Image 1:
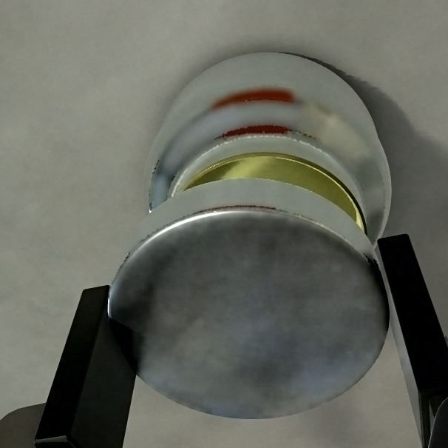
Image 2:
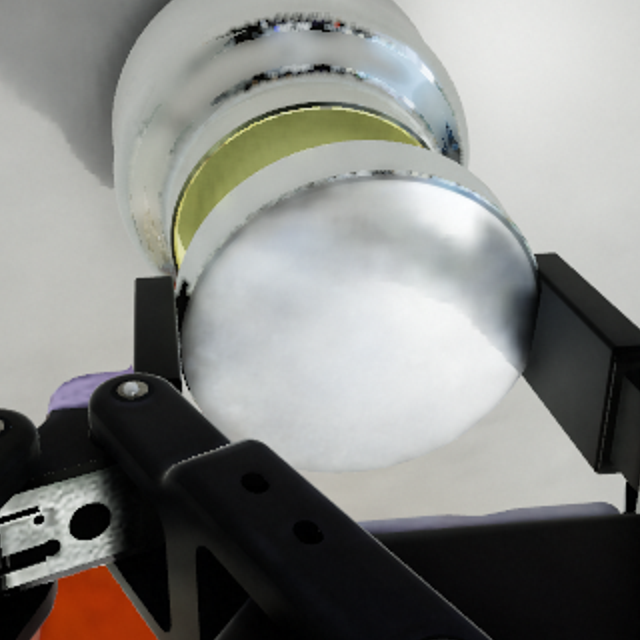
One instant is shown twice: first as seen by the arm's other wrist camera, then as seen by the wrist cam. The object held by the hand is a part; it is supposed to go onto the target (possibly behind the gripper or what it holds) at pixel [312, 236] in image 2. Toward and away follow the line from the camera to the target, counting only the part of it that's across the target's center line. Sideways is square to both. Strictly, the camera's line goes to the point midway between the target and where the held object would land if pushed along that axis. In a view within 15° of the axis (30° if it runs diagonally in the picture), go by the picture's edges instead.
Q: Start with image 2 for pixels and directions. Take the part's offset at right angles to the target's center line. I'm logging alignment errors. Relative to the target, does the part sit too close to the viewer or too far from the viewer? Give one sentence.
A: It sits too far from the viewer.

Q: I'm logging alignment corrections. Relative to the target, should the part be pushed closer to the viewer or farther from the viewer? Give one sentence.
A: It should be pushed closer to the viewer.

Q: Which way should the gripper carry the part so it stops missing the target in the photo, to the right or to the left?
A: It should carry it to the left.

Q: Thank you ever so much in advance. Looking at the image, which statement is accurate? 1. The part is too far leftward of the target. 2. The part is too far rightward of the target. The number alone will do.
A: 2

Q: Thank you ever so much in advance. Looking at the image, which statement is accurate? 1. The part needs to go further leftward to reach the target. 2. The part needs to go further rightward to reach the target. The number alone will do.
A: 1
